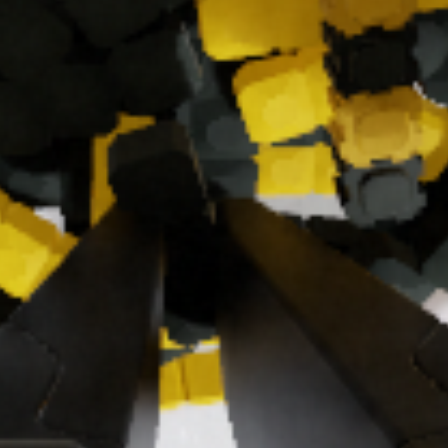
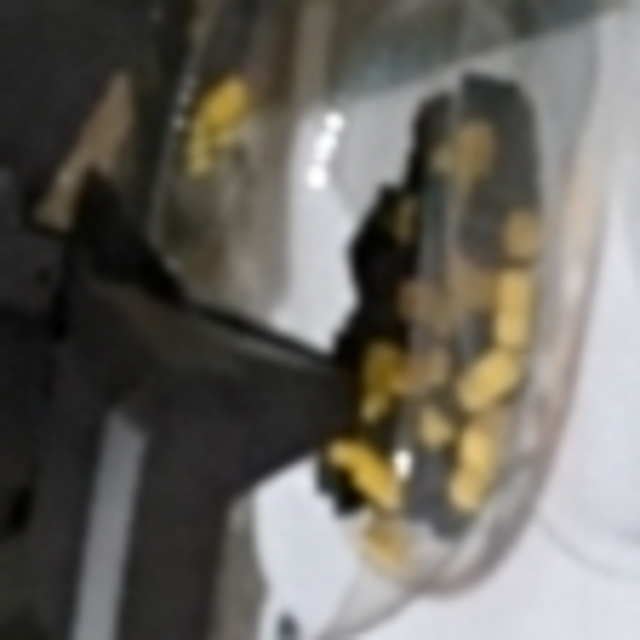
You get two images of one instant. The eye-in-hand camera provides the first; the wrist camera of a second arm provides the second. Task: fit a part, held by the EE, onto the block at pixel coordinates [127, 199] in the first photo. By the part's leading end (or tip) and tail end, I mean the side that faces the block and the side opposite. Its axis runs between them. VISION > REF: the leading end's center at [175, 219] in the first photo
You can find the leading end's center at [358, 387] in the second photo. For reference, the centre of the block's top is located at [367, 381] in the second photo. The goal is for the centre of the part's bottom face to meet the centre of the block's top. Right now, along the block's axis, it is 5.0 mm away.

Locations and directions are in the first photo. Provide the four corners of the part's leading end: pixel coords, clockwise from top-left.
[102, 139], [182, 114], [242, 292], [168, 312]

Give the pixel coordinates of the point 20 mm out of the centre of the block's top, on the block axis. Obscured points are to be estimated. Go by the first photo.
[135, 305]

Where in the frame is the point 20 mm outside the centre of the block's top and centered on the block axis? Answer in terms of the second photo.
[296, 377]

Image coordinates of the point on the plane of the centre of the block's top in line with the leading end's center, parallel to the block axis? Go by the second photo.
[375, 388]

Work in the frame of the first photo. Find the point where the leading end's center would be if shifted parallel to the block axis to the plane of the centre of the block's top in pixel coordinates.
[171, 195]

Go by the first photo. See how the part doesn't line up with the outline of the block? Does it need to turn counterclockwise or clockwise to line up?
clockwise

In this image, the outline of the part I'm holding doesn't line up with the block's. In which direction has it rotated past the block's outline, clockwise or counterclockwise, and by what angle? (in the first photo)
Counterclockwise, 20°.

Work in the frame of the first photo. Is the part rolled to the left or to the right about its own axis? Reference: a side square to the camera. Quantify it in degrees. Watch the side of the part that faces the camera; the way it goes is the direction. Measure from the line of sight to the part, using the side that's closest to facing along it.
Left, 10°
